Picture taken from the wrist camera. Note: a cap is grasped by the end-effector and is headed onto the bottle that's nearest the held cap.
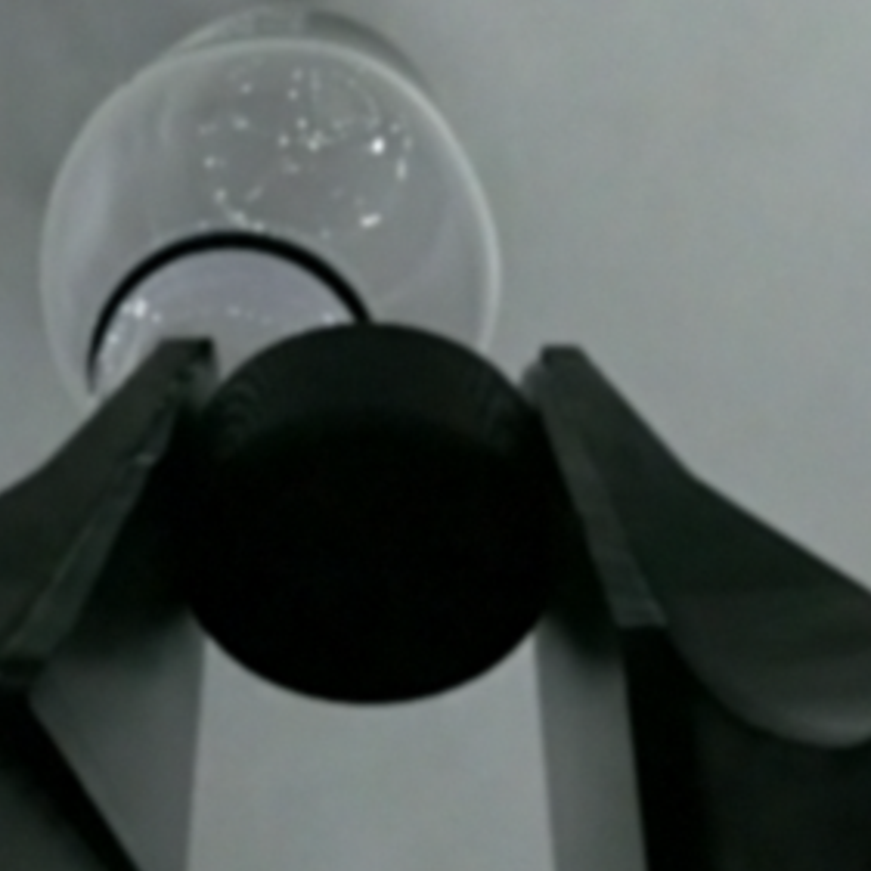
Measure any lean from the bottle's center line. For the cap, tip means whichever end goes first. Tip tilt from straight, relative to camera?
14° toward the camera.
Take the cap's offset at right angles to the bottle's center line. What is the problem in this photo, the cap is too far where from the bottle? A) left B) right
B
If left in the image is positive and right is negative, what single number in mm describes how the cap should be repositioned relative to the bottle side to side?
+13 mm
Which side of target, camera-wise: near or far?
Near.
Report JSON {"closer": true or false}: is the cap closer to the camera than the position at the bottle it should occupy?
{"closer": true}
